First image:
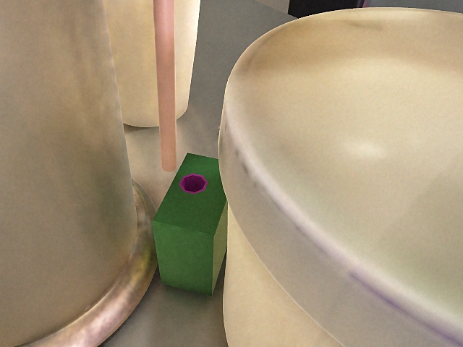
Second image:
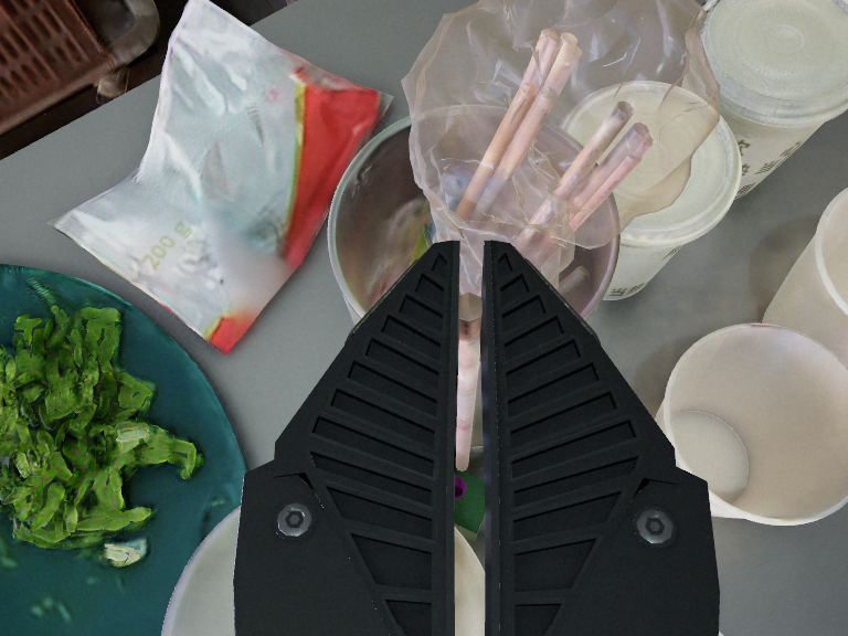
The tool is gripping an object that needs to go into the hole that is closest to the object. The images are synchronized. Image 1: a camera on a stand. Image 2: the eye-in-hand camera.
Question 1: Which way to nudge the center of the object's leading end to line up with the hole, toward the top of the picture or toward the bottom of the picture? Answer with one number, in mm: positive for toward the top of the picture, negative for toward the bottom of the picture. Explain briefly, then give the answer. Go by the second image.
Lower end at (461, 465), hole at (454, 487)
Gap along the axis ≈ 6.3 mm
Pushed straight in, it lands at (461, 467)
Its miss has a component of 19.7 px toward the top of the picture
Scale that way ≈ 2.23 px/mm
Offset = 19.7 / 2.23 = 8.8 mm
Final answer: -8.8
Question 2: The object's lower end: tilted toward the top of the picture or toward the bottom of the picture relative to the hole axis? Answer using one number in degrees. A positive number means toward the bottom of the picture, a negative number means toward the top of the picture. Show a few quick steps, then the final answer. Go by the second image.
Lower end at (461, 465)
50 mm back along its center line: (462, 448)
If it were straight, that would be at (462, 442)
The difference has a component of 5.5 px toward the bottom of the picture
At about 2.59 px/mm, that's 5.5 / 2.59 = 2.1 mm
Its top leans asin(2.1 / 50) = 2° that way, so its lower end points toward the top of the picture
Final answer: -2
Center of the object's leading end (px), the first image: (169, 167)
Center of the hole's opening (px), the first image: (193, 183)
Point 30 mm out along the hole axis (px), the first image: (191, 120)
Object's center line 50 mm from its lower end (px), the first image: (164, 40)
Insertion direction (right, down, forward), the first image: [-0.05, 0.71, 0.70]
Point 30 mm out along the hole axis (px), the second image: (453, 476)
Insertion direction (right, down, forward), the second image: [0.04, 0.35, 0.93]
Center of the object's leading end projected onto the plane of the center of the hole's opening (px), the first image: (170, 179)
